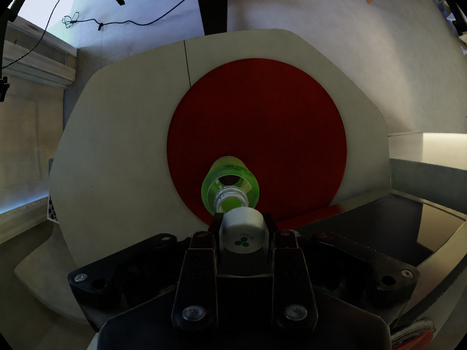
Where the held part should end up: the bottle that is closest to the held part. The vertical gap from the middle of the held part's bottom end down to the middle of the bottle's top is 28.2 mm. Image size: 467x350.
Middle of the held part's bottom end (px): (243, 222)
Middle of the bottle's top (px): (231, 209)
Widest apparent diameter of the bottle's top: 29 px
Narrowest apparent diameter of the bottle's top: 27 px
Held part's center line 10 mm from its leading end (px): (243, 232)
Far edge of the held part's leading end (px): (246, 236)
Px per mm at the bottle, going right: 1.2
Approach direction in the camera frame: [-0.04, -0.16, 0.99]
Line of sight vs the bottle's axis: 19°
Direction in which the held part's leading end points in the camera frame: [0.03, -0.47, 0.88]
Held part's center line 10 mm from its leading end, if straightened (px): (244, 228)
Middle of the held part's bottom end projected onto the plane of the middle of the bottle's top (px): (240, 209)

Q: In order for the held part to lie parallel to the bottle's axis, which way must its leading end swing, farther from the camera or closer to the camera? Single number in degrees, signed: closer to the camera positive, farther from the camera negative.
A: -18

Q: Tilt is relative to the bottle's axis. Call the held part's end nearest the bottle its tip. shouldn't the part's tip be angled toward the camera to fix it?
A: no

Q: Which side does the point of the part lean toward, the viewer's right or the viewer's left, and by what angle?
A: The viewer's right, 7°

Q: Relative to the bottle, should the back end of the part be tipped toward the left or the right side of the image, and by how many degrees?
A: Toward the right side, 7 degrees
